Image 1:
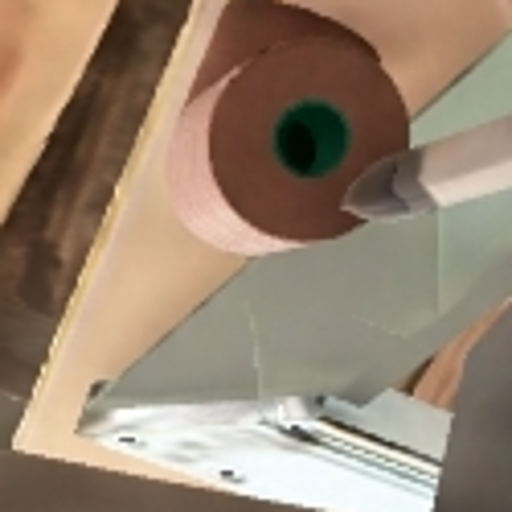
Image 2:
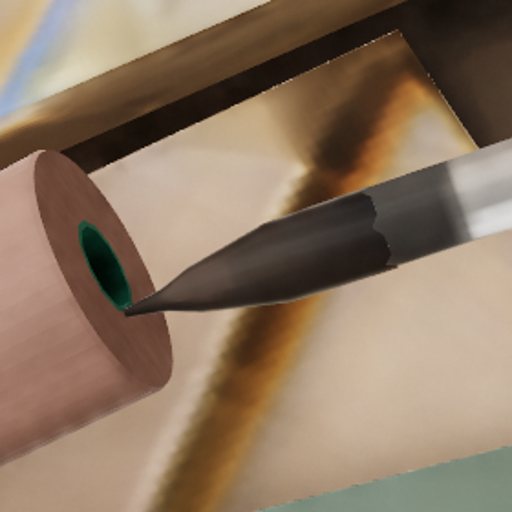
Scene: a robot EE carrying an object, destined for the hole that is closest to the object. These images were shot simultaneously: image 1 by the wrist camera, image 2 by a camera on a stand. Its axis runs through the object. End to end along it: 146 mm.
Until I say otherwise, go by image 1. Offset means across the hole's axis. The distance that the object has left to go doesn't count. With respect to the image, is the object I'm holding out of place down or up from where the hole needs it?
down
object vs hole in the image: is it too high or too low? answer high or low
low
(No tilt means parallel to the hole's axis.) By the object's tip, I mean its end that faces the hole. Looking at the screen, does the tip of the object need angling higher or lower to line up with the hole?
Higher
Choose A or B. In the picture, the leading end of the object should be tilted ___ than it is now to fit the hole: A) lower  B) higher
B
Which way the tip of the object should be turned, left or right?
It should be turned to the right.
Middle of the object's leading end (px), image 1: (340, 205)
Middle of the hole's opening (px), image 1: (312, 138)
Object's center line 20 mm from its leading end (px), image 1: (406, 184)
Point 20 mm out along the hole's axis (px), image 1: (350, 121)
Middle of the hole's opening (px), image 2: (105, 266)
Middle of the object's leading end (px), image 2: (124, 313)
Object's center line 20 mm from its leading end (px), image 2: (330, 244)
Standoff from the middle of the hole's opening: 2.1 mm
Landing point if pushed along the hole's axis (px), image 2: (105, 322)
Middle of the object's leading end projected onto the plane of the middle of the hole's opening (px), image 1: (336, 206)
